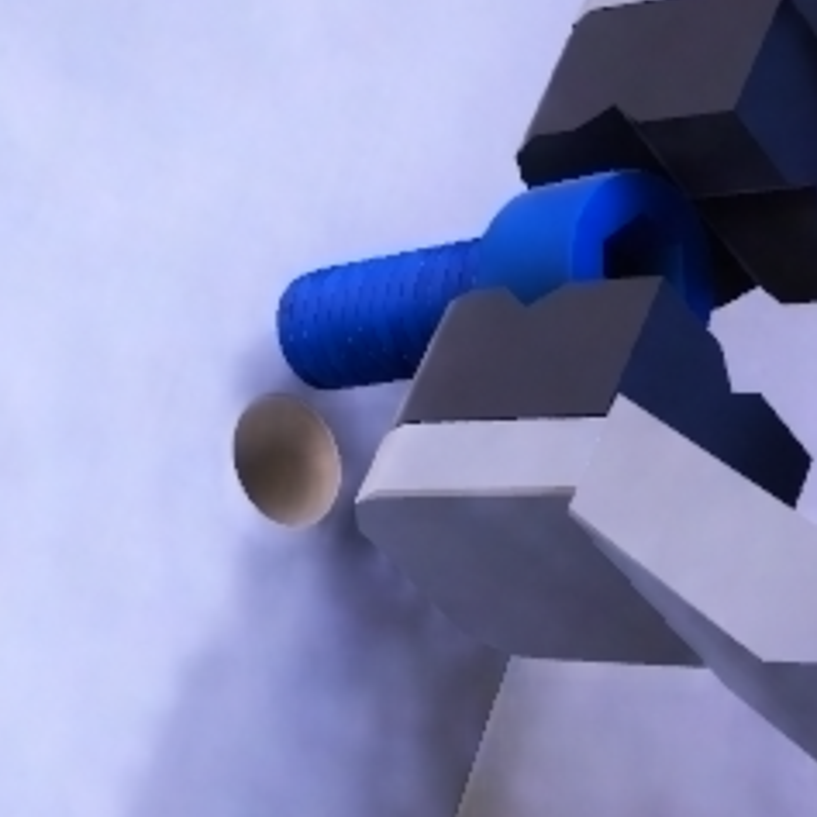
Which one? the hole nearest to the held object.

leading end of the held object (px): (322, 330)
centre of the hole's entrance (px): (288, 460)
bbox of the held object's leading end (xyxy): [276, 269, 366, 391]
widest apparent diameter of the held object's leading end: 122 px
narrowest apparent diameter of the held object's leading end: 89 px
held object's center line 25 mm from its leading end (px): (608, 281)
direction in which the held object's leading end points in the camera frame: [-0.59, 0.03, 0.81]
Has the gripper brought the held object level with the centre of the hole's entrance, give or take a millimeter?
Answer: no
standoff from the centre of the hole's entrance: 4.9 mm
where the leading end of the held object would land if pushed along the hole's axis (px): (276, 349)
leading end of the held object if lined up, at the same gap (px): (334, 443)
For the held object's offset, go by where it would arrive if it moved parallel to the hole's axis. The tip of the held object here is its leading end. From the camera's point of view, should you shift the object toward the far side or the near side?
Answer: The near side
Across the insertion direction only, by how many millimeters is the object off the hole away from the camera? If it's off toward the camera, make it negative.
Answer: +2.5 mm
